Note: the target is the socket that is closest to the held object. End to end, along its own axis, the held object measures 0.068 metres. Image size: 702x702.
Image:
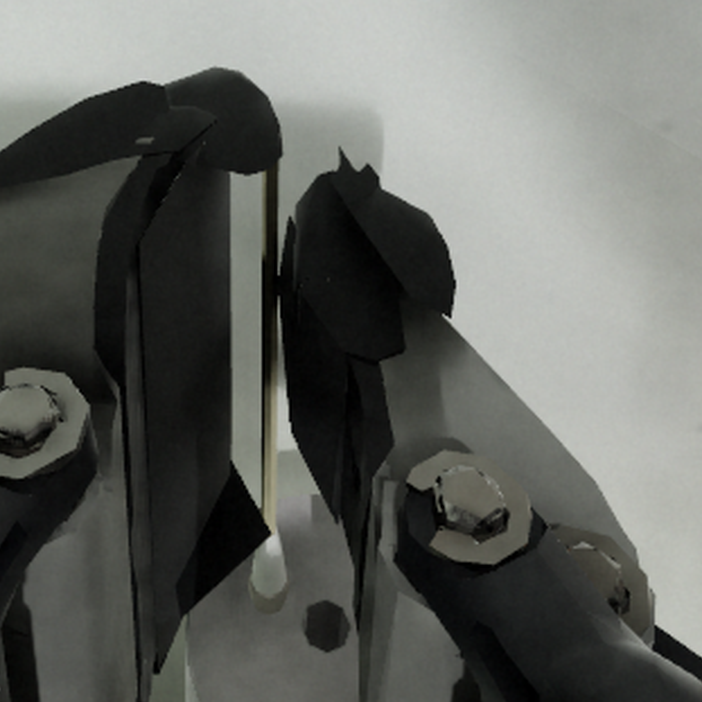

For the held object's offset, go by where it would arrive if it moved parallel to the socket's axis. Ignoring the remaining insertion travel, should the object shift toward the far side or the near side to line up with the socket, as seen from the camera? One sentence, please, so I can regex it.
It should shift toward the far side.
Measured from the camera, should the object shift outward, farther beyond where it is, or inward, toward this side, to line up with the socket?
Outward
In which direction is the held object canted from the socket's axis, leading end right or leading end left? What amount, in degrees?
Right, 4°
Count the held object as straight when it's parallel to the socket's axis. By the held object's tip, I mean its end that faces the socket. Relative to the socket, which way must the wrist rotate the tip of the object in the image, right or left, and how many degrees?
Left, 4 degrees
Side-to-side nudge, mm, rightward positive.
8.2 mm
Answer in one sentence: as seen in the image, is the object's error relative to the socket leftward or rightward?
Its error is leftward.
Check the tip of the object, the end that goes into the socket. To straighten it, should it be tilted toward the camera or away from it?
Away from it
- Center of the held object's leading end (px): (268, 608)
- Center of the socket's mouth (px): (326, 625)
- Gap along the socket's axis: 4.9 mm
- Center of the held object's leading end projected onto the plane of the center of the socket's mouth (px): (267, 627)
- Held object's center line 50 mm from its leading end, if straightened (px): (285, 358)
